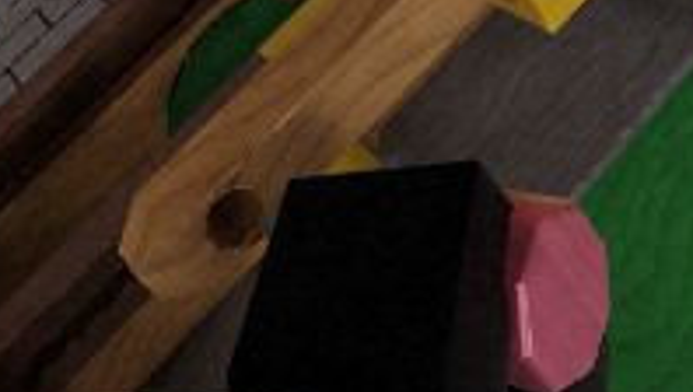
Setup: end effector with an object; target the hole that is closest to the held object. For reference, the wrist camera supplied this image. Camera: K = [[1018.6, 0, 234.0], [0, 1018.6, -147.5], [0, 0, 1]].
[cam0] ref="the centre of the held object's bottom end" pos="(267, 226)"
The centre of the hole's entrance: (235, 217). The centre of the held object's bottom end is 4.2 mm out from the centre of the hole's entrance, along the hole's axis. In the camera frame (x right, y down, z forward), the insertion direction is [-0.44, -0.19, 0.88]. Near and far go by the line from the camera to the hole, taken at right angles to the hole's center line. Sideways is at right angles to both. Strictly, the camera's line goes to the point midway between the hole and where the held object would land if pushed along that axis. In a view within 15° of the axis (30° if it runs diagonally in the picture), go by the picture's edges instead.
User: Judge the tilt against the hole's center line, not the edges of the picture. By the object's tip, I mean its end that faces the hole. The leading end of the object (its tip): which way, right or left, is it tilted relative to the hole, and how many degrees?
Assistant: Left, 24°
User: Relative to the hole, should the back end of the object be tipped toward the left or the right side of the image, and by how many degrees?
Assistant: Toward the left side, 24 degrees
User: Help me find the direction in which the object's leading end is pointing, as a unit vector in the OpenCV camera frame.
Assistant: [-0.69, 0.09, 0.72]
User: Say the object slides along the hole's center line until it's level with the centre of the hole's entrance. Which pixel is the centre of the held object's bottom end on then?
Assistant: (247, 204)
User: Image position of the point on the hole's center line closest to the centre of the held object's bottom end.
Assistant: (254, 239)
